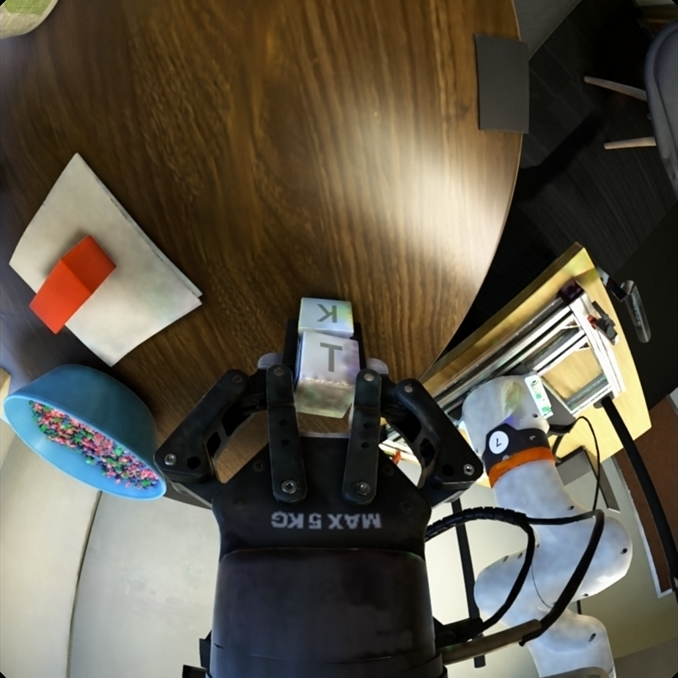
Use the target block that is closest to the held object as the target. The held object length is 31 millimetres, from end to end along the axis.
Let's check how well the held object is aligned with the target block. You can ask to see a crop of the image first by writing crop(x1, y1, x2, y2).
crop(260, 290, 380, 410)
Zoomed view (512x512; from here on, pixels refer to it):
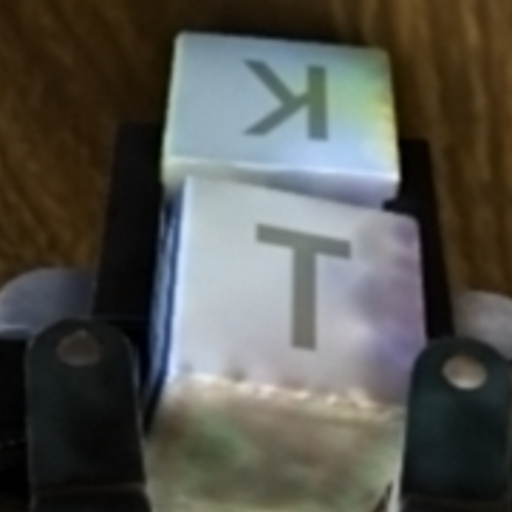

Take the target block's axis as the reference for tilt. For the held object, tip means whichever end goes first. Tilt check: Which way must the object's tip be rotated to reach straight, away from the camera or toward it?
The tip must be rotated 4° away from the camera.

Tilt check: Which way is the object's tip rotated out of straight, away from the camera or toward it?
The tip is rotated 4° toward the camera.

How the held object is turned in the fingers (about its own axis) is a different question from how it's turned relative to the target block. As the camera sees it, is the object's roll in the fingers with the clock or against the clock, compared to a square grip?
with the clock

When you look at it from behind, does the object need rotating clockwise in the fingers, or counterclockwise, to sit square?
counterclockwise

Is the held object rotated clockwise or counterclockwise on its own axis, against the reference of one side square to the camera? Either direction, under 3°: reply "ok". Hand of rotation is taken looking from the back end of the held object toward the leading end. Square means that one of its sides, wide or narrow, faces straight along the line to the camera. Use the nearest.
Clockwise

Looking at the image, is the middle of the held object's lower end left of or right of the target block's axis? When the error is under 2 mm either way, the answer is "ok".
ok

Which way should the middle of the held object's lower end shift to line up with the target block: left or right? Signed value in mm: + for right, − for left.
-0.1

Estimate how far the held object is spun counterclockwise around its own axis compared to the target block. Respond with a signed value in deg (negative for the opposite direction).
-11

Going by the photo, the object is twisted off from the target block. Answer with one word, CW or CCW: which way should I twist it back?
CCW

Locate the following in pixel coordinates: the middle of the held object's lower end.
(271, 269)

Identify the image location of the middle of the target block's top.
(271, 254)

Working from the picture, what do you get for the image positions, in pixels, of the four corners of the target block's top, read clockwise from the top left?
(161, 159), (401, 177), (370, 339), (154, 324)

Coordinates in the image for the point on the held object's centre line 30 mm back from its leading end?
(267, 465)

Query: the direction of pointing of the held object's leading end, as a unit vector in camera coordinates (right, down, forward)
[-0.01, -0.72, 0.70]

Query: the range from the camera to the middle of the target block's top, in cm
18.1 cm

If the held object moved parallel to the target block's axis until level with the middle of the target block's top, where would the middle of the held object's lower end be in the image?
(272, 253)

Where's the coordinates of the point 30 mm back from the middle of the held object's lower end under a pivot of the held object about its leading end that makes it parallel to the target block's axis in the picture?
(267, 454)
